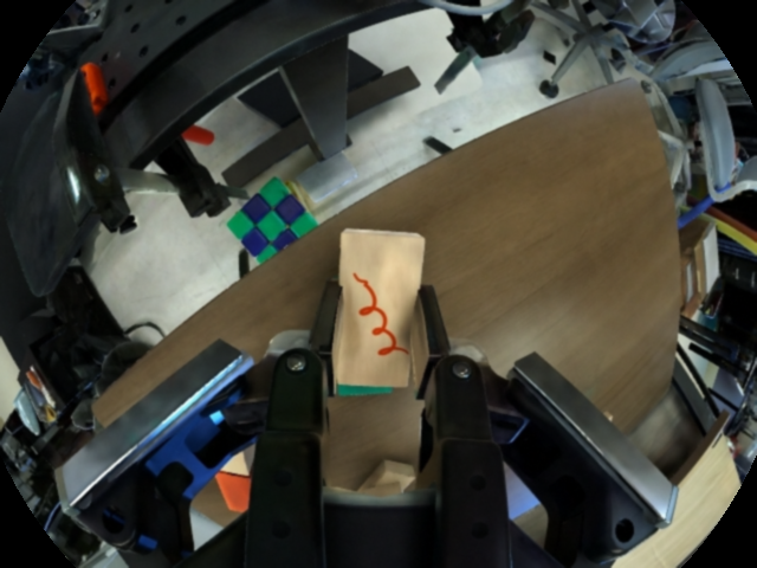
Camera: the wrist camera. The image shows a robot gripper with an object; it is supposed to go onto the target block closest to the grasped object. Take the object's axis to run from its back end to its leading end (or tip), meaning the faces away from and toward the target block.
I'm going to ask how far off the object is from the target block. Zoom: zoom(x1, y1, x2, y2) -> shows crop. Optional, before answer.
zoom(170, 50, 610, 490)
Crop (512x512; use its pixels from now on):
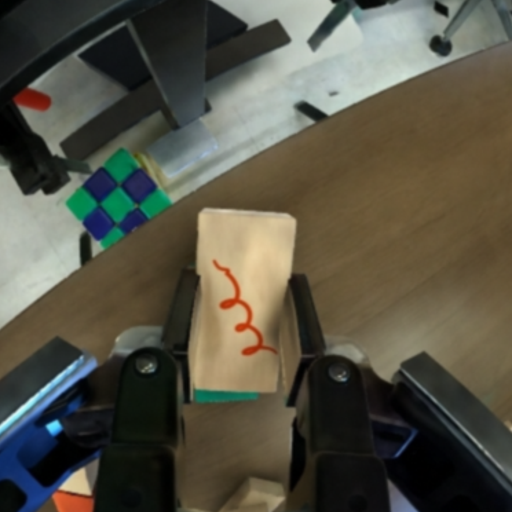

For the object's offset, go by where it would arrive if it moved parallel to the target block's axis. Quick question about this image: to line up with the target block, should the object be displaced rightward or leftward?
It should be displaced leftward.

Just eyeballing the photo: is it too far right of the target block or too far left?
It's too far right.

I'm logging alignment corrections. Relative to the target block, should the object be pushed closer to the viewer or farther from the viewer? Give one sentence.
It should be pushed farther from the viewer.

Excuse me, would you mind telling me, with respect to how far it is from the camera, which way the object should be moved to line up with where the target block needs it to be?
Farther from the camera

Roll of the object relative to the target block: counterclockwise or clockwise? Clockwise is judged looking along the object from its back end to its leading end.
Clockwise

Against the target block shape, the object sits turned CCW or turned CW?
CW

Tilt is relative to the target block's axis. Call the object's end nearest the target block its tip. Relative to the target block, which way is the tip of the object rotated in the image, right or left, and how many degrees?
Right, 5 degrees

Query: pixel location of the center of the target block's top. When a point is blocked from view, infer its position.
(225, 346)

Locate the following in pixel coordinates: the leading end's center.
(239, 296)

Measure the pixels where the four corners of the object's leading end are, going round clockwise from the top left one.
(202, 207), (288, 213), (271, 370), (197, 367)

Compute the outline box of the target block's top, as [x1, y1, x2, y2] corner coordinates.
[185, 277, 261, 403]

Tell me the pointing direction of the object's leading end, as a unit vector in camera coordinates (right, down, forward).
[-0.02, -0.27, 0.96]

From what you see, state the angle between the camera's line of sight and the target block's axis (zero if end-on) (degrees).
28

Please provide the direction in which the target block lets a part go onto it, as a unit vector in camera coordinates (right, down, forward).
[-0.12, -0.27, 0.96]

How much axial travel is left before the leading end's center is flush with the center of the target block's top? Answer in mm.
16.5 mm

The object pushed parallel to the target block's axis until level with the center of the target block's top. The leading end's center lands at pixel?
(235, 282)

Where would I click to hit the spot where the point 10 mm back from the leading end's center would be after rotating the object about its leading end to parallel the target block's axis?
(243, 307)
